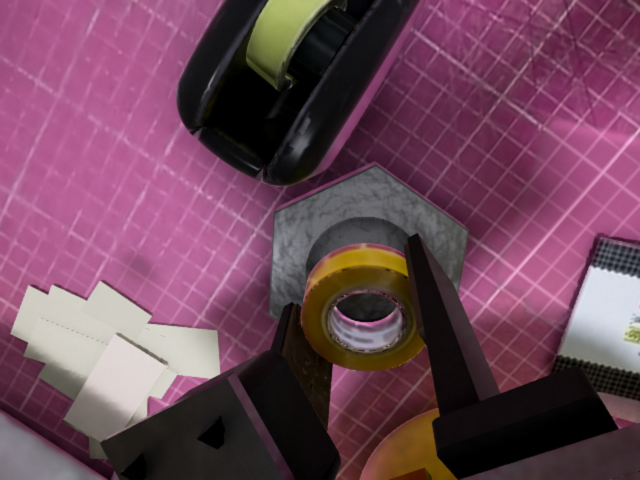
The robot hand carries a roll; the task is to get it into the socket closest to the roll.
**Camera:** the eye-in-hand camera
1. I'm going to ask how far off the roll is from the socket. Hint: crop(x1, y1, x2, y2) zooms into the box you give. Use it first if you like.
crop(280, 180, 490, 390)
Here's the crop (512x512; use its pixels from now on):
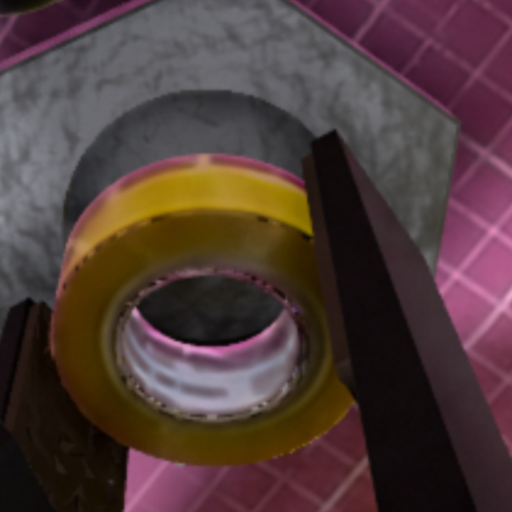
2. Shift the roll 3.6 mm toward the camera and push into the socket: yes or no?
No. Swing the roll's rear end 14.1° toward the camera, pivoting on its leading end. Then make that move, and push it straight in.
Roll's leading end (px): (209, 282)
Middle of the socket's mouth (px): (205, 231)
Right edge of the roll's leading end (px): (360, 279)
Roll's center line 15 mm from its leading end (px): (209, 345)
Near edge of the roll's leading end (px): (202, 152)
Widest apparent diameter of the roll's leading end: 297 px
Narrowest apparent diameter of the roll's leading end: 242 px
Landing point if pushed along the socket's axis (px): (207, 251)
